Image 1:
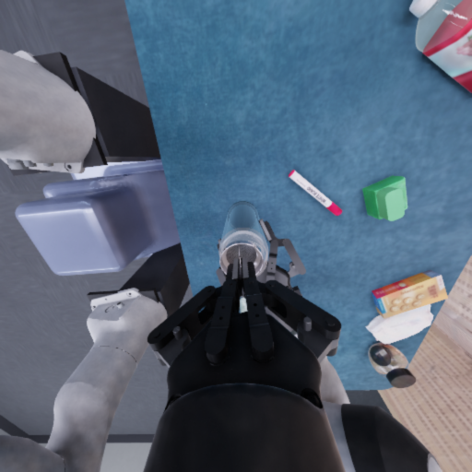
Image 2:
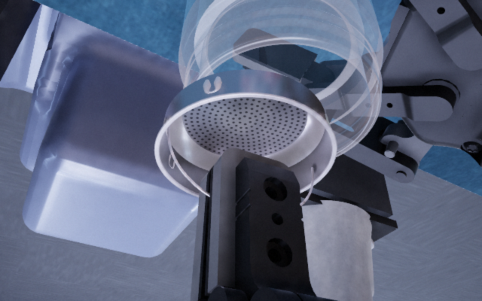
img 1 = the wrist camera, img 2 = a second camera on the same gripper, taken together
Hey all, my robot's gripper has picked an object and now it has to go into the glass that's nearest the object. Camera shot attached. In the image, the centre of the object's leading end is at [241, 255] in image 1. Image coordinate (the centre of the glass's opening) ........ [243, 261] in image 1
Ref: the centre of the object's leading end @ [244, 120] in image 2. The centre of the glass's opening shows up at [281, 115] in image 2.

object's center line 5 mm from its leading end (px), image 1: [241, 257]
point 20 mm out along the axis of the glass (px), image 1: [244, 270]
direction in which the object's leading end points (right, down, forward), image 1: [0.01, -0.44, 0.90]
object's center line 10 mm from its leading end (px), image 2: [245, 145]
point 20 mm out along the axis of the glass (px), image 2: [284, 166]
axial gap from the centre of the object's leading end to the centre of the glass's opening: 6 mm
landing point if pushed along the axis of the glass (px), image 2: [245, 106]
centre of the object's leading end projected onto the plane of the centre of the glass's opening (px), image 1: [241, 253]
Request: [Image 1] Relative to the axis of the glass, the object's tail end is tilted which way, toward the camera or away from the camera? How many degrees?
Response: 1° away
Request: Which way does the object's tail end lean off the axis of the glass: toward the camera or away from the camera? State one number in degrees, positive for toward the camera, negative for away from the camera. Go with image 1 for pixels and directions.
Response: -1
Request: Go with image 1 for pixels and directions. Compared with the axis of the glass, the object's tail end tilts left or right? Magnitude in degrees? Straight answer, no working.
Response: 1° right
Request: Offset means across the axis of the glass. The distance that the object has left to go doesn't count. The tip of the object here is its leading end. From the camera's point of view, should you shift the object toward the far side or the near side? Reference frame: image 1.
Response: The far side
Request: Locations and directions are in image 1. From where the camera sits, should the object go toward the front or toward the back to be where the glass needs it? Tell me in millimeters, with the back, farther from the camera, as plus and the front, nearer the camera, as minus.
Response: +12 mm
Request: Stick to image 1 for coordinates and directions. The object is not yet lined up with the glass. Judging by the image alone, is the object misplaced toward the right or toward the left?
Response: Toward the left
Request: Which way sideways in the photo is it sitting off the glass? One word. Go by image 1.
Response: left
